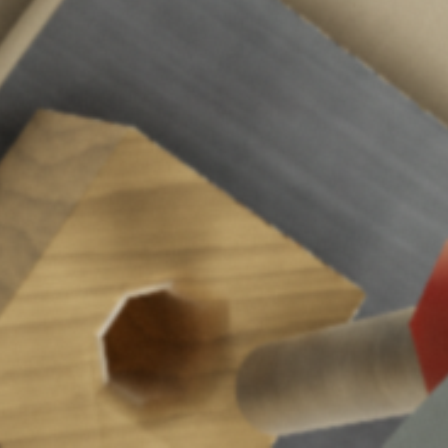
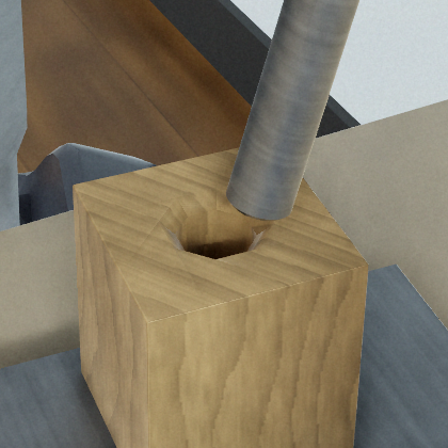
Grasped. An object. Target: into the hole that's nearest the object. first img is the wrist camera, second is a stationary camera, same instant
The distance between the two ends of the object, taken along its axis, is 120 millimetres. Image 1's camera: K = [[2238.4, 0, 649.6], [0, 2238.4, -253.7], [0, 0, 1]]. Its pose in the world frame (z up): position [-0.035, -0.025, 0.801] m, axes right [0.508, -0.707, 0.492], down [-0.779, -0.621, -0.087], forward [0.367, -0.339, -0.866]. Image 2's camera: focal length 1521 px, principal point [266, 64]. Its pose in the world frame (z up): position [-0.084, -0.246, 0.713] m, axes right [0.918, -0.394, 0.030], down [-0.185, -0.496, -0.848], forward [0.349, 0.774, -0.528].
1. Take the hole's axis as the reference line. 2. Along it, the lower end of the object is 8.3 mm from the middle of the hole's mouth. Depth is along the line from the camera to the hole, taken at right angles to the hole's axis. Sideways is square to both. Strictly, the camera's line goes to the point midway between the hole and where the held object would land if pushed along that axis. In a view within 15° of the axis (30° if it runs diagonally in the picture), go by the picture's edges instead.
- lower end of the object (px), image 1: [273, 388]
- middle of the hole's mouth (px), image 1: [162, 347]
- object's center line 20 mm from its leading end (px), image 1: [381, 366]
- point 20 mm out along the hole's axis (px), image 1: [232, 380]
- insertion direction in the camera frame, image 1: [-0.49, 0.09, 0.87]
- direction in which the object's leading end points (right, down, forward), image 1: [-0.59, 0.31, 0.74]
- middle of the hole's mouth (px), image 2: [216, 222]
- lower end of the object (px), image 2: [257, 204]
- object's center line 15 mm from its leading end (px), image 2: [290, 100]
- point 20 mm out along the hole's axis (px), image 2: [218, 94]
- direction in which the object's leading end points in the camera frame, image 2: [-0.27, 0.88, 0.40]
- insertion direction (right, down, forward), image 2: [-0.03, 0.85, 0.53]
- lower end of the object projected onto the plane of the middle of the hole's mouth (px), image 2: [256, 257]
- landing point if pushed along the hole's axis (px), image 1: [243, 374]
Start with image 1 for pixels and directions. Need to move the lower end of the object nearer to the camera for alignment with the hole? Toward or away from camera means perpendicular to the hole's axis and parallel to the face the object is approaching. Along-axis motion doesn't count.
yes
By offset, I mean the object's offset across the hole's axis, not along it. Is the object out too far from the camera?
Yes
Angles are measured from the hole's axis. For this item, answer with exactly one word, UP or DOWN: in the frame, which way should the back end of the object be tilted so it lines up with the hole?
DOWN
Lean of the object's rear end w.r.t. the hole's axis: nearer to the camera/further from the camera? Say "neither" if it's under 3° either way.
neither
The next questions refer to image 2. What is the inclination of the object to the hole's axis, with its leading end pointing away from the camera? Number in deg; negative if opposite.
-7.6
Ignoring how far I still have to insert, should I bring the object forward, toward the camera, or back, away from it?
I should bring it back.
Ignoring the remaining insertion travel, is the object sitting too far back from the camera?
No.
